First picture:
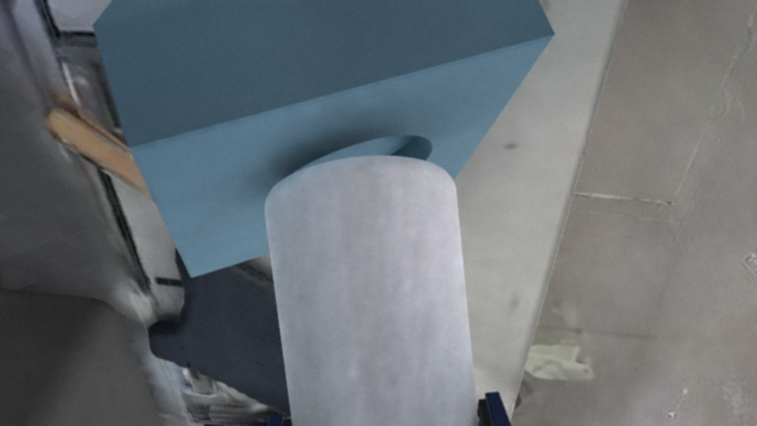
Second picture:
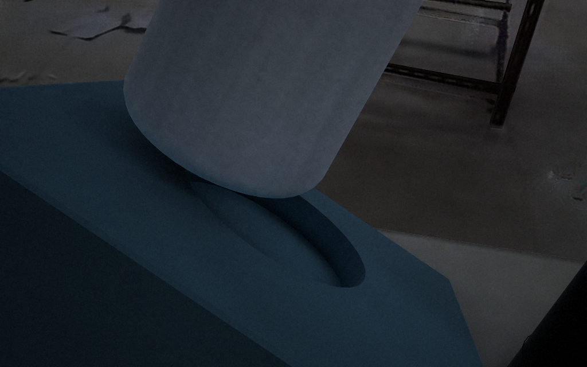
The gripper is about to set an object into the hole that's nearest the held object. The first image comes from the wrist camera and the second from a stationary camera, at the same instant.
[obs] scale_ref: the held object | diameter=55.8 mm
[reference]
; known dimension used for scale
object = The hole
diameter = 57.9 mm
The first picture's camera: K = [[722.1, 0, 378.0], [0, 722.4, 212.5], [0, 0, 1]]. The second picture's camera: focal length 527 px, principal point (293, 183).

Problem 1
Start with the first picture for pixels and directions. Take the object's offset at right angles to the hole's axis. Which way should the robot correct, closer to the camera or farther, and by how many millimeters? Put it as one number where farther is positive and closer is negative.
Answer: +24.3 mm
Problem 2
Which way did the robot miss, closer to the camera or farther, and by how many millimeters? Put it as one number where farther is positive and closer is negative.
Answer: -24.3 mm
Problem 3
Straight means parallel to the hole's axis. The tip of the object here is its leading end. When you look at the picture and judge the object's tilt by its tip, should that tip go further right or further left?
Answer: The tip should go further left.
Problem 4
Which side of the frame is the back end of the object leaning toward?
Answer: Left
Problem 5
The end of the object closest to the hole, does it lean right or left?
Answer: It leans right.
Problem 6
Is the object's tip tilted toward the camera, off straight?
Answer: No.
